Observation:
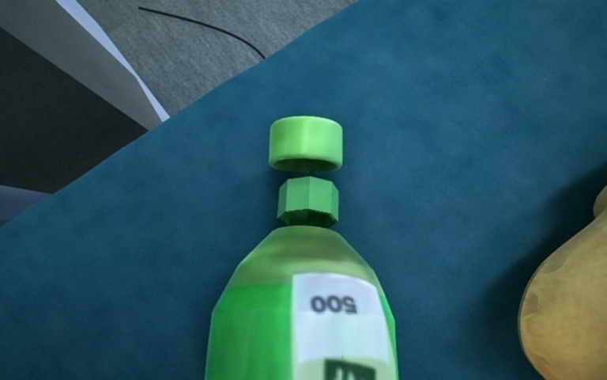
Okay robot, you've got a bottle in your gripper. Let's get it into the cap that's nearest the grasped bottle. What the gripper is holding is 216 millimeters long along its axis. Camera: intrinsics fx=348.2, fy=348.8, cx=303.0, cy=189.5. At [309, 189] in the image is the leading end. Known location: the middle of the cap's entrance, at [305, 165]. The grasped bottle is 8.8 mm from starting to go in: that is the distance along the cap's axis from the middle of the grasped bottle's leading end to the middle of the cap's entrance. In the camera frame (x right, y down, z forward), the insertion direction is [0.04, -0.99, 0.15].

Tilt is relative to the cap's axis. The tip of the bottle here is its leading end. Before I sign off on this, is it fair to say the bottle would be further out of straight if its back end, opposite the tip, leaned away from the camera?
No
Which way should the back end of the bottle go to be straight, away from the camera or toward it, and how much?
Away from the camera, 16 degrees.
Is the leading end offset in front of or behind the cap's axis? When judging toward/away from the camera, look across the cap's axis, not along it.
behind
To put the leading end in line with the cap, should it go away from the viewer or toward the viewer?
toward
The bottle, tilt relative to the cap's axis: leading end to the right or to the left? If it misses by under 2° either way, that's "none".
none
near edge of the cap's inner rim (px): [305, 157]
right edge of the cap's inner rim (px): [338, 166]
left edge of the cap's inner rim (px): [272, 164]
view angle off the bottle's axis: 65°
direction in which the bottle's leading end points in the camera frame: [0.05, -0.91, 0.42]
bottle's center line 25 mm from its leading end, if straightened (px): [307, 247]
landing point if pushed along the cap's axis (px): [309, 169]
